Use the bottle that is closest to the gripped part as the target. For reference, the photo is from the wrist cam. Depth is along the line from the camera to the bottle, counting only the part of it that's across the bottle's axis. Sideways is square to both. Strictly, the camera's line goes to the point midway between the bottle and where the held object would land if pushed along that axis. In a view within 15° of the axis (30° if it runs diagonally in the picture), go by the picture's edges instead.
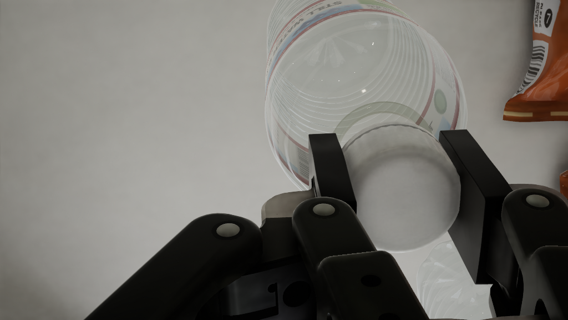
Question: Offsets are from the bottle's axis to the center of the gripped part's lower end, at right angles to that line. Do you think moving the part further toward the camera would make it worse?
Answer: Yes
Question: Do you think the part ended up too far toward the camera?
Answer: Yes
